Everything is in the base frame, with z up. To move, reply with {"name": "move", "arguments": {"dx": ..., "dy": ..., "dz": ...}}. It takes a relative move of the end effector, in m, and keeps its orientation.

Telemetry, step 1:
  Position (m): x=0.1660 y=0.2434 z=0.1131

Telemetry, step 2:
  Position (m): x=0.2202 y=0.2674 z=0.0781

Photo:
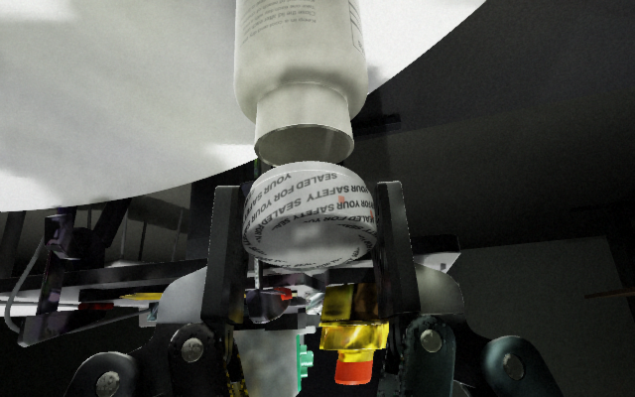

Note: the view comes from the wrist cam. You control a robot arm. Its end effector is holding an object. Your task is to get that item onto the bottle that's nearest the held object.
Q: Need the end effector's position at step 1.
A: x=0.1660 y=0.2434 z=0.1131
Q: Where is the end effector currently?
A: x=0.2202 y=0.2674 z=0.0781
